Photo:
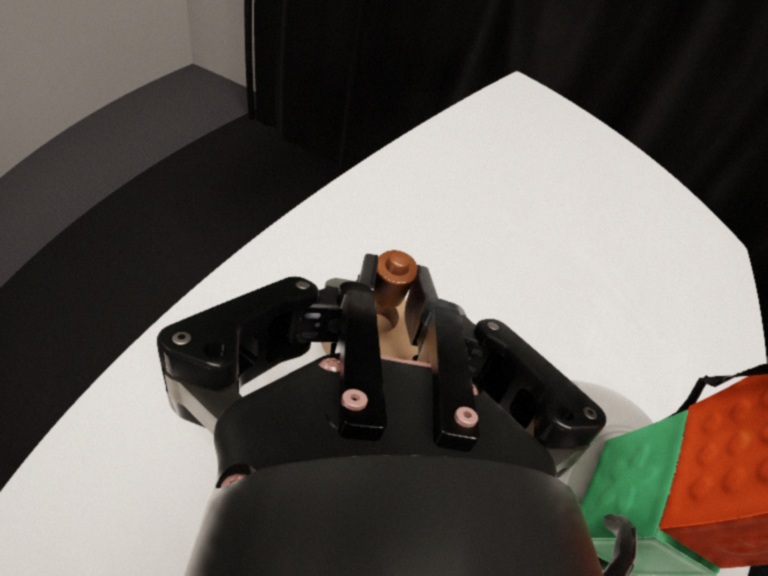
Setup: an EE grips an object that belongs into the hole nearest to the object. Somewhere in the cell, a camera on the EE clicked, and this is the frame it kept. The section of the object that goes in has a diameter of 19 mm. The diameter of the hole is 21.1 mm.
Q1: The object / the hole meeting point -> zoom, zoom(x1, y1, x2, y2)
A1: zoom(330, 230, 440, 340)
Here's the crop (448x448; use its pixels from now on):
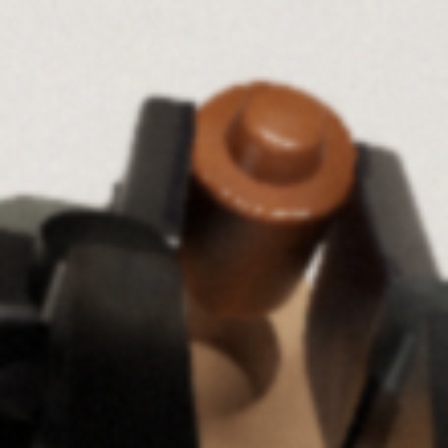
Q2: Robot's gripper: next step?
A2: It's lined up and straight, so slide it straight in.
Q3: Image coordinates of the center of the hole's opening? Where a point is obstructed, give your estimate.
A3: (206, 348)
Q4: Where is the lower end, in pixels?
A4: (235, 262)
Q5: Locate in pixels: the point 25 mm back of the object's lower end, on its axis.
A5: (276, 142)
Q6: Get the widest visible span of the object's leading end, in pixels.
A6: 136 px
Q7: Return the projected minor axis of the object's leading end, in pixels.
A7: 112 px
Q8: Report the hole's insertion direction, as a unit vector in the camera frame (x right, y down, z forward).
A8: [-0.17, 0.53, 0.83]
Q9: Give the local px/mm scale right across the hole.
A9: 7.2
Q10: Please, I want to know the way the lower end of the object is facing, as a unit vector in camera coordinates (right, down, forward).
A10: [-0.17, 0.55, 0.82]
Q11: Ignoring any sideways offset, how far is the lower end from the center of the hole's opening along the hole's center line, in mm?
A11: 23.0 mm
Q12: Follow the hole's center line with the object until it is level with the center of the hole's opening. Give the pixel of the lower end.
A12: (205, 348)
